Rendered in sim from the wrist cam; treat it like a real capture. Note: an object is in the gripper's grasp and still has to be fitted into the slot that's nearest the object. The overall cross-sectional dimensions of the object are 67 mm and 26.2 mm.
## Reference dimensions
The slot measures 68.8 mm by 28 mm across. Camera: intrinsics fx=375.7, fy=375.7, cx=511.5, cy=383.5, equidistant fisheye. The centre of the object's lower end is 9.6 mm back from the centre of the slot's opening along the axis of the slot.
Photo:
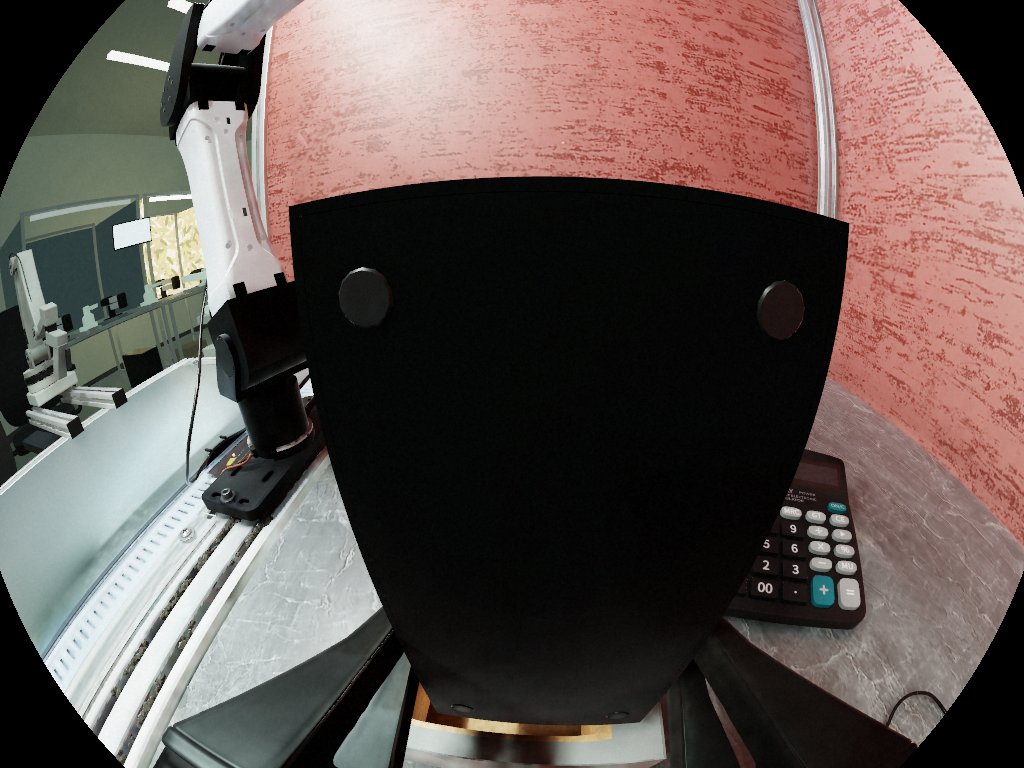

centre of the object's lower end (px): (540, 692)
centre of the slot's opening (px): (499, 699)
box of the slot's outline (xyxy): [399, 655, 595, 735]
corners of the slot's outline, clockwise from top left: (417, 655), (593, 670), (595, 735), (399, 716)
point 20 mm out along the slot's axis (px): (497, 681)
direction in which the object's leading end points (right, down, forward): [0.01, 0.92, 0.38]
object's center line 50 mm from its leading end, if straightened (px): (549, 628)
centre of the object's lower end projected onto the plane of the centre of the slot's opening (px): (539, 700)
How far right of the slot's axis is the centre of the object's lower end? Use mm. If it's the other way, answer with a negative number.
14.4
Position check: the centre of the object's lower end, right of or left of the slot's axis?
right
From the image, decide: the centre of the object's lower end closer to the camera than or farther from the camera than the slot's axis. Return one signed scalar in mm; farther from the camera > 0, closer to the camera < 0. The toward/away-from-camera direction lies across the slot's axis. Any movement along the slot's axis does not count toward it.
-0.5
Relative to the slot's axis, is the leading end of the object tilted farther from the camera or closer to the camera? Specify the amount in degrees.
closer, 1°
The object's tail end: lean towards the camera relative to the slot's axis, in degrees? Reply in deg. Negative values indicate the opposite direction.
-1
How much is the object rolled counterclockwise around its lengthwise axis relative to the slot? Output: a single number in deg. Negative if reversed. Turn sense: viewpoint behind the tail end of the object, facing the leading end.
0
